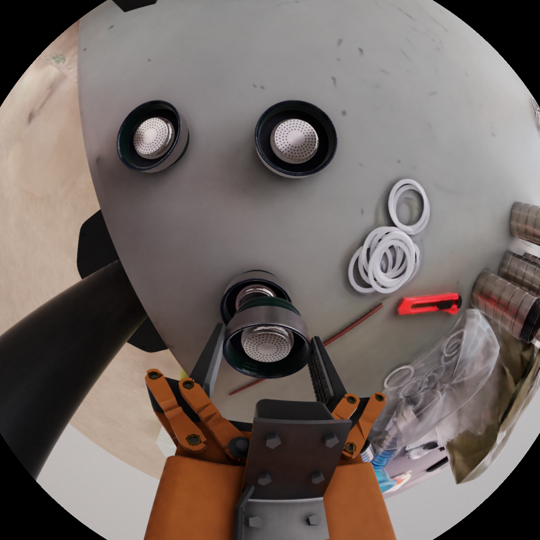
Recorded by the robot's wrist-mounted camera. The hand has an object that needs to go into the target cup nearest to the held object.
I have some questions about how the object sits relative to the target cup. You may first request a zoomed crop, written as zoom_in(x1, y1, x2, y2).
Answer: zoom_in(200, 250, 340, 390)
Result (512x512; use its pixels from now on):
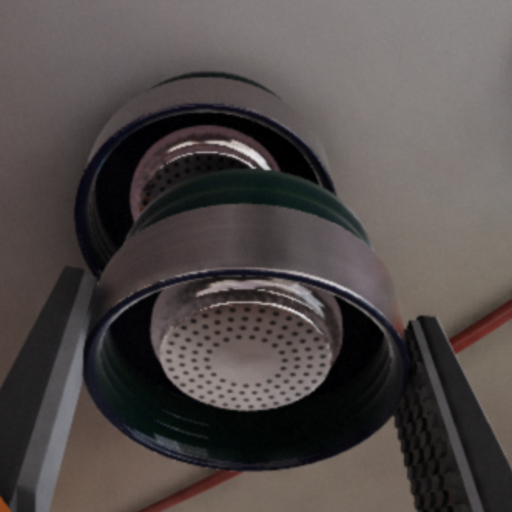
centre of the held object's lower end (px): (248, 266)
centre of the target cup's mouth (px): (206, 228)
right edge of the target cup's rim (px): (333, 227)
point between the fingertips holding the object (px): (246, 313)
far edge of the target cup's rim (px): (207, 329)
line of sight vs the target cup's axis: 30.2°
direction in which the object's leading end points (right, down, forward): [0.01, -0.49, 0.87]
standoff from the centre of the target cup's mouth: 14 mm
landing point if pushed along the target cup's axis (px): (247, 237)
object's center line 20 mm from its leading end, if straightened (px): (250, 315)
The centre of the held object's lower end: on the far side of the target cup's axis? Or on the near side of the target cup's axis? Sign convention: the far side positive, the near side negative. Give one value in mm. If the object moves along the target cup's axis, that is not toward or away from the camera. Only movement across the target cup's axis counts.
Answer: 3
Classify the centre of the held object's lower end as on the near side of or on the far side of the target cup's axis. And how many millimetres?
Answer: far side, 3 mm
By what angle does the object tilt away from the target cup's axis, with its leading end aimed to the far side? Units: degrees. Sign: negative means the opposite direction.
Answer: -10.6
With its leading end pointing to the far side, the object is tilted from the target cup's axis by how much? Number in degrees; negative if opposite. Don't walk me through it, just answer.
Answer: -10.6
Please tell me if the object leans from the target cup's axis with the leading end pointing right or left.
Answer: right
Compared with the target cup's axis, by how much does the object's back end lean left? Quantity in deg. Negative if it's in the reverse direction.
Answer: 2.2
